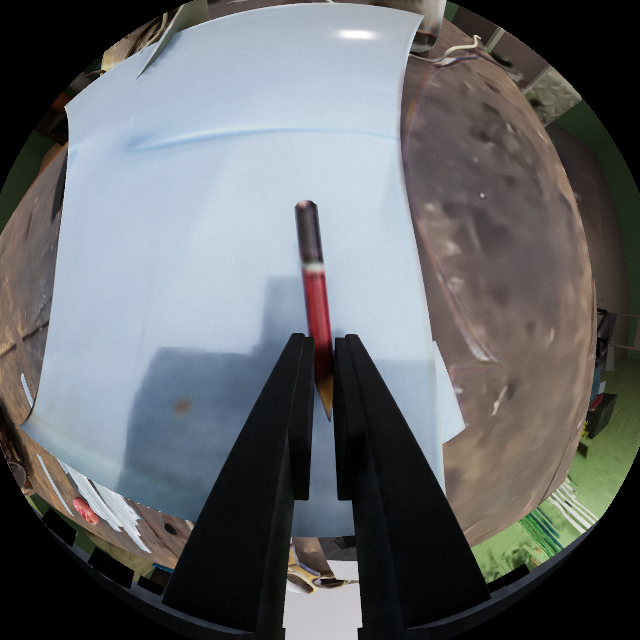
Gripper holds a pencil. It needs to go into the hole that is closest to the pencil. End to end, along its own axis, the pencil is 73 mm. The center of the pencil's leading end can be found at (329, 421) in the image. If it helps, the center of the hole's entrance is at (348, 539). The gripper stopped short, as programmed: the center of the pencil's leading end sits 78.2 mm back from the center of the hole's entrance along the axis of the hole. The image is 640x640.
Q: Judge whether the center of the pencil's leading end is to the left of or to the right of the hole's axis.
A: Right
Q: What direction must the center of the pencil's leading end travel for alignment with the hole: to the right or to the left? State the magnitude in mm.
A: 6 mm left
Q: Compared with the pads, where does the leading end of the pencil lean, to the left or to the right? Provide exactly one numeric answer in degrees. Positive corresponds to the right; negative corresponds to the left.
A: 7.5
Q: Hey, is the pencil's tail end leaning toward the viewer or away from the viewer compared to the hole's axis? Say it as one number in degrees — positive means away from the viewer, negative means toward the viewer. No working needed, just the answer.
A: -2.4
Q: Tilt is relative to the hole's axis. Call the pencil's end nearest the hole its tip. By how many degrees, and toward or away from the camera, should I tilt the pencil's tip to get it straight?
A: 2.4 degrees, toward the camera.
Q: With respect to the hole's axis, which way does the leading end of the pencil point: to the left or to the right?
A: Left
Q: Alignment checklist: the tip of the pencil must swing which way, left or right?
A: right
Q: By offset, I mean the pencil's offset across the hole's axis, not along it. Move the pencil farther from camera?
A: Yes
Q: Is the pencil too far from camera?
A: No
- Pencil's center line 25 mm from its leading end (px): (322, 352)
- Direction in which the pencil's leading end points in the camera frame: [0.11, 0.99, 0.10]
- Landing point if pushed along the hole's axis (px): (360, 541)
